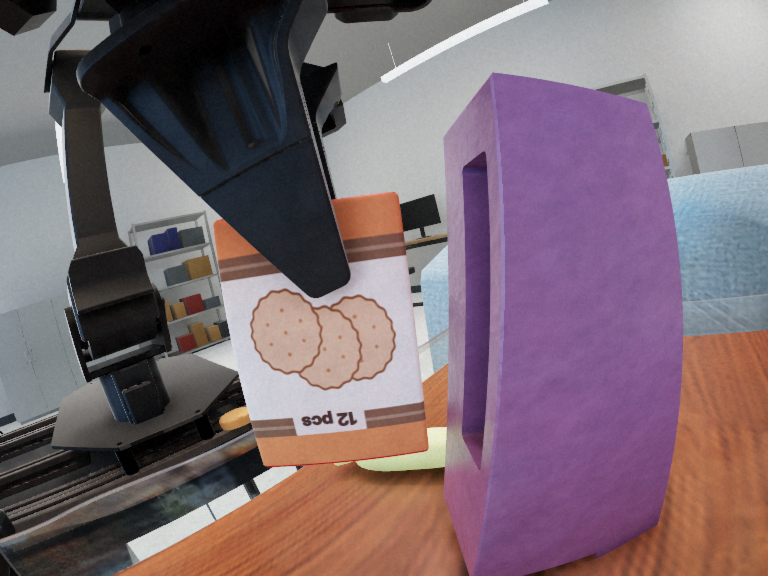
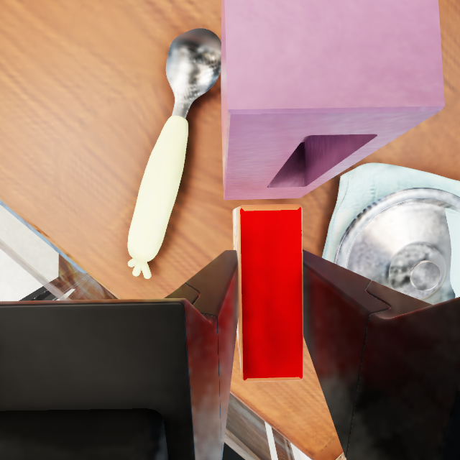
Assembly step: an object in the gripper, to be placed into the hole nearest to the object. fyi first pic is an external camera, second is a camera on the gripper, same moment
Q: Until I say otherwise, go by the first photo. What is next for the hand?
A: Tilt the object's tail end 6 degrees toward the top of the picture, pivoting on its leading end. Shift the object 1.1 mm toward the top of the picture and 18.1 mm nearer to the camera. Then guide it straight in.
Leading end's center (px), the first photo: (412, 325)
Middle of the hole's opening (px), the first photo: (476, 317)
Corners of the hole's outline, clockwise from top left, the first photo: (462, 167), (485, 149), (480, 472), (461, 435)
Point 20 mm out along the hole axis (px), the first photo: (390, 322)
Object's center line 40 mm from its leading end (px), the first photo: (271, 344)
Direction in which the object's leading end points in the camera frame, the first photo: [0.99, -0.14, 0.03]
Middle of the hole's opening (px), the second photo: (305, 169)
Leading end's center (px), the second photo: (257, 207)
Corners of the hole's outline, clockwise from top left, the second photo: (306, 135), (380, 133), (305, 186), (266, 187)
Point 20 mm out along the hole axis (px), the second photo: (308, 224)
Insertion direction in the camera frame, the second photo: [-0.03, -1.00, 0.05]
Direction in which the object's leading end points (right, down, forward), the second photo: [-0.02, -1.00, -0.05]
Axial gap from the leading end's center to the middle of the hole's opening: 12.8 mm
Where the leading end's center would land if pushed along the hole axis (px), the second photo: (256, 173)
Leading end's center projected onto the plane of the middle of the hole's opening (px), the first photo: (457, 323)
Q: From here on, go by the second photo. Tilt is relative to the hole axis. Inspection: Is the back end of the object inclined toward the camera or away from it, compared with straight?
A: The back end is inclined 6° away from the camera.
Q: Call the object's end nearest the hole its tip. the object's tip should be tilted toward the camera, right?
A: no
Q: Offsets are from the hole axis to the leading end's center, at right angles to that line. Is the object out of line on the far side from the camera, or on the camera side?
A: On the far side from the camera, 1.7 mm.
